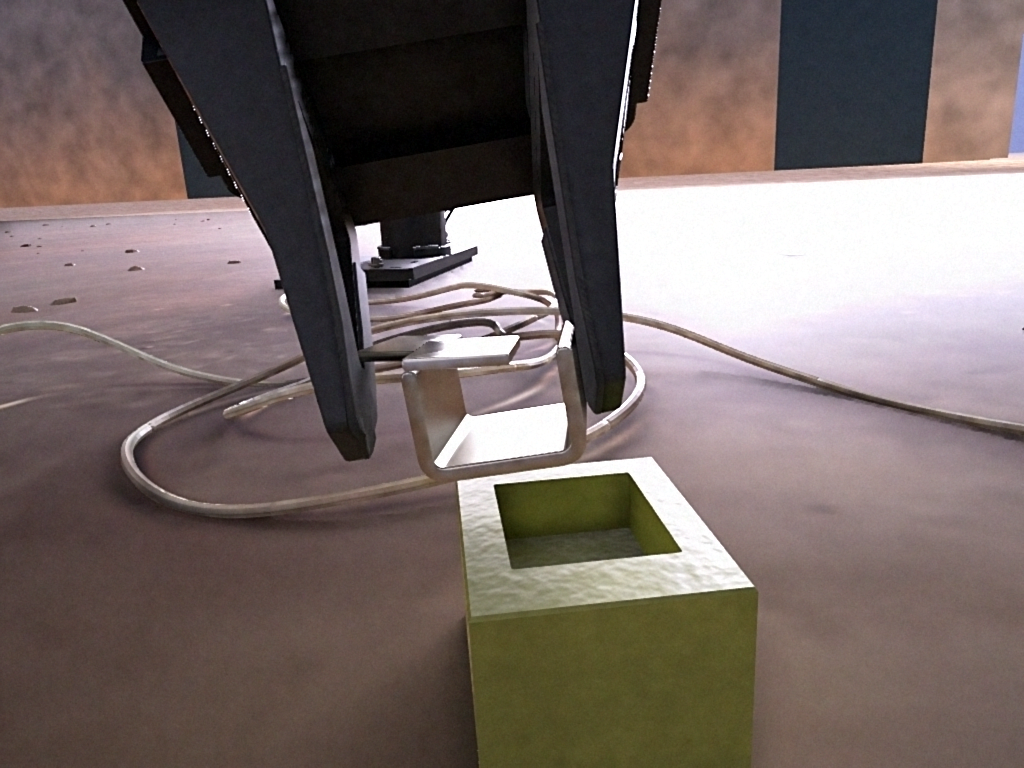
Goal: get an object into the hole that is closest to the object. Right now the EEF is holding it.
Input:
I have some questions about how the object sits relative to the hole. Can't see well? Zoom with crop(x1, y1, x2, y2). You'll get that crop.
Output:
crop(320, 170, 800, 650)
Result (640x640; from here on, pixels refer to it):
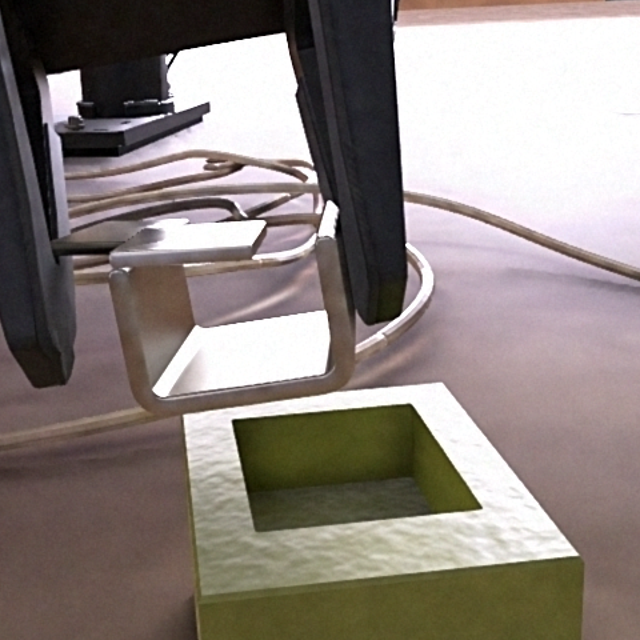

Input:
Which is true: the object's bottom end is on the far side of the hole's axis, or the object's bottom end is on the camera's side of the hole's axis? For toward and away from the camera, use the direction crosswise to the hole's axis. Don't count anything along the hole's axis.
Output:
far side

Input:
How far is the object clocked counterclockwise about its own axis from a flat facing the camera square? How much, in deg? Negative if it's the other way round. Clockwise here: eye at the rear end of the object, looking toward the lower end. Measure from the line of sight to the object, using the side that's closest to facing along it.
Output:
-8

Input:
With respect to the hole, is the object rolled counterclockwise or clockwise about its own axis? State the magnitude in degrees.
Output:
clockwise, 11°

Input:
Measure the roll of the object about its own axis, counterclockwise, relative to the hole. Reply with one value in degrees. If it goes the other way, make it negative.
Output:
-11

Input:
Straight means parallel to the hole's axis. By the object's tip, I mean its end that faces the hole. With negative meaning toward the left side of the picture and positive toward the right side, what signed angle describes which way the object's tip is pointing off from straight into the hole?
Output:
+7°

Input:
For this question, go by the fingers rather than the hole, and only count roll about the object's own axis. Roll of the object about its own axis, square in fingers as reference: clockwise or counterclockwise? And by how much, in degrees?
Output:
clockwise, 10°

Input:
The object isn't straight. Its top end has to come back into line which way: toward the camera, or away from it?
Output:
toward
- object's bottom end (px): [260, 367]
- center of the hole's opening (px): [343, 459]
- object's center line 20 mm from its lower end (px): [232, 215]
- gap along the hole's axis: 13 mm
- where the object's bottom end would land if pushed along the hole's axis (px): [265, 460]
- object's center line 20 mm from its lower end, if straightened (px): [252, 215]
